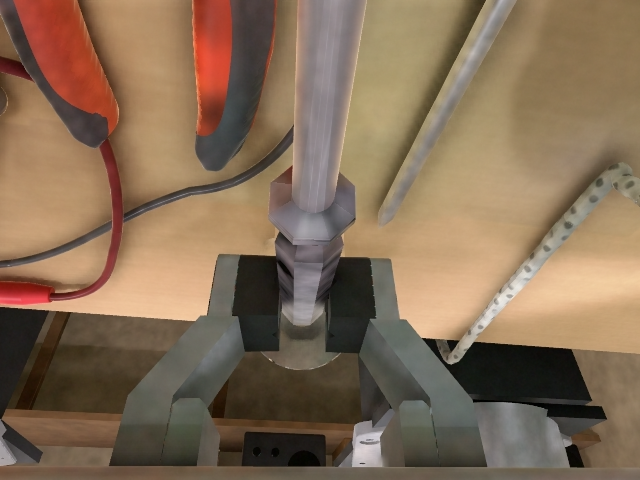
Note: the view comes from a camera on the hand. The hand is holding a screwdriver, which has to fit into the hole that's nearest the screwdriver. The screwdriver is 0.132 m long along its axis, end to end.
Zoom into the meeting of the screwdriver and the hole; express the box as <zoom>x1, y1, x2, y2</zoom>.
<zoom>250, 250, 370, 370</zoom>
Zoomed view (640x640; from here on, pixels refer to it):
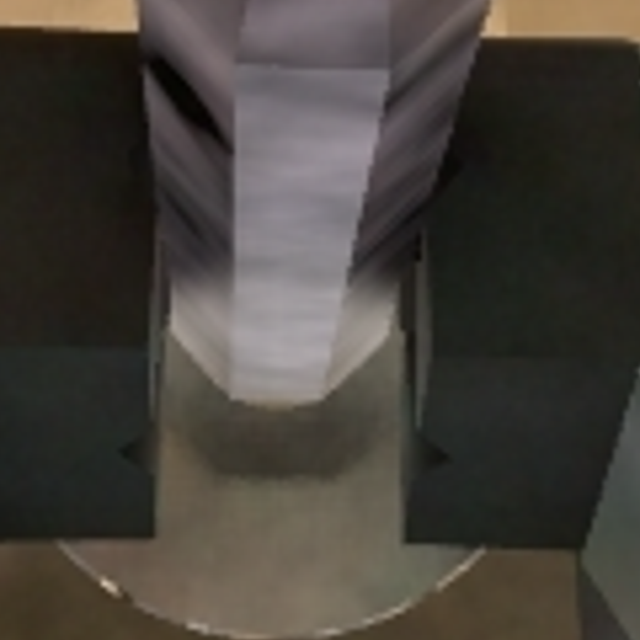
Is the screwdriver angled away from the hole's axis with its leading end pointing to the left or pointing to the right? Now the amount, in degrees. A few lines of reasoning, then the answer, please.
Leading end at (277, 320)
30 mm back along its center line: (292, 174)
If it were straight, that would be at (284, 253)
The difference has a component of 7.2 px to the right
At about 23.3 px/mm, that's 7.2 / 23.3 = 0.3 mm
Its back end leans asin(0.3 / 30) = 1° that way, so its leading end points to the left
Answer: Left, 1°
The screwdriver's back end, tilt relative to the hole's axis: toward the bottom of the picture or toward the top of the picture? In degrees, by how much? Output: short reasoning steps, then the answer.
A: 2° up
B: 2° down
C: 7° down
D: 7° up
Leading end at (277, 320)
30 mm back along its center line: (292, 174)
If it were straight, that would be at (284, 253)
The difference has a component of 78.8 px toward the top of the picture
At about 23.22 px/mm, that's 78.8 / 23.22 = 3.4 mm
Its back end leans asin(3.4 / 30) = 7° that way, so its leading end points toward the bottom of the picture
Answer: D
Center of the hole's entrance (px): (277, 332)
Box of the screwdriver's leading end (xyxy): [186, 232, 367, 410]
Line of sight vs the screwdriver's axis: 12°
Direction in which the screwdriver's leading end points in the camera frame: [-0.06, 0.36, 0.93]
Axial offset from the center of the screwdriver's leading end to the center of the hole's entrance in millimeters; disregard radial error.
Can't tell exactly when looking along the axis: about 0 to 14 mm. A look from the side would help.
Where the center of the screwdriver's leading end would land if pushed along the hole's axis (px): (276, 326)
